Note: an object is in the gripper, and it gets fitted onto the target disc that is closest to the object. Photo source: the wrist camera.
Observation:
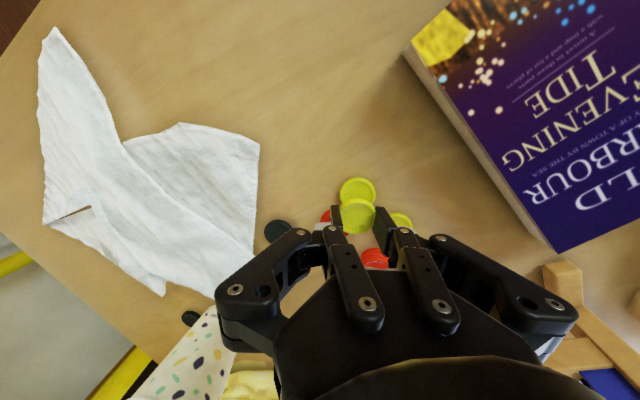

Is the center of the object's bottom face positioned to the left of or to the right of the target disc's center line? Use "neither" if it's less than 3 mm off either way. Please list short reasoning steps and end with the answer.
Leading end at (355, 214), target disc at (357, 196)
Gap along the axis ≈ 22.4 mm
Pushed straight on, it lands at (355, 202)
Its miss has a component of 1.9 px to the left
Scale that way ≈ 1.13 px/mm
Offset = 1.9 / 1.13 = 1.7 mm
=> neither

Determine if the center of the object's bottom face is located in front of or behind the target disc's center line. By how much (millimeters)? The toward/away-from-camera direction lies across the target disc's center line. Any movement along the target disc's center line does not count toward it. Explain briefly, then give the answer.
Leading end at (355, 214), target disc at (357, 196)
Gap along the axis ≈ 22.4 mm
Pushed straight on, it lands at (355, 202)
Its miss has a component of 6.8 px away from the viewer
Scale that way ≈ 1.02 px/mm
Offset = 6.8 / 1.02 = 6.7 mm
=> 6.7 mm behind
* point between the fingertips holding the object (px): (355, 216)
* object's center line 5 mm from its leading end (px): (356, 218)
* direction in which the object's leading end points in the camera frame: [0.02, -0.51, 0.86]
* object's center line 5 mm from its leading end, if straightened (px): (355, 217)
